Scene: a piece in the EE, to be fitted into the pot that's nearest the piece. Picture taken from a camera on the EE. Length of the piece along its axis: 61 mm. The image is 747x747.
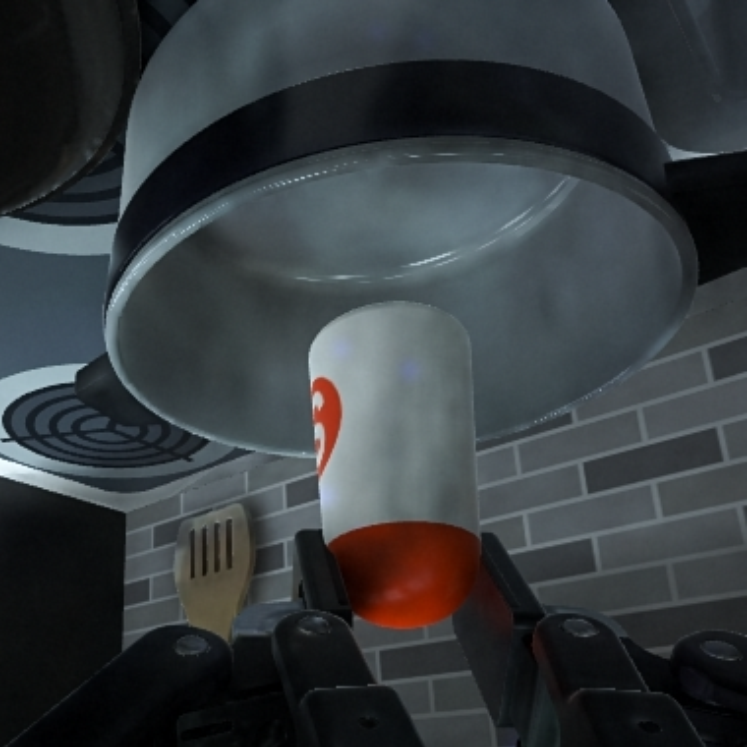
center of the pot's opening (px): (387, 354)
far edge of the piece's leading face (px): (391, 384)
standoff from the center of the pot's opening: 2.5 mm
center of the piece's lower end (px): (387, 344)
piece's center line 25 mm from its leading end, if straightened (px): (397, 453)
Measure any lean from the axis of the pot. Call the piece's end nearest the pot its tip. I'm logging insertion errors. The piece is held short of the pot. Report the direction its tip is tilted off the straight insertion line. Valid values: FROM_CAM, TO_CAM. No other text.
FROM_CAM
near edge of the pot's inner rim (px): (371, 171)
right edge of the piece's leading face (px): (466, 336)
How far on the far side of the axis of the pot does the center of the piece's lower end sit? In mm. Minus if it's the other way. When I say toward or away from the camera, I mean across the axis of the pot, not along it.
-8.8
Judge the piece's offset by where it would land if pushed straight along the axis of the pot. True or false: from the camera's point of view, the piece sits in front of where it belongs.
True
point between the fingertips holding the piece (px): (390, 573)
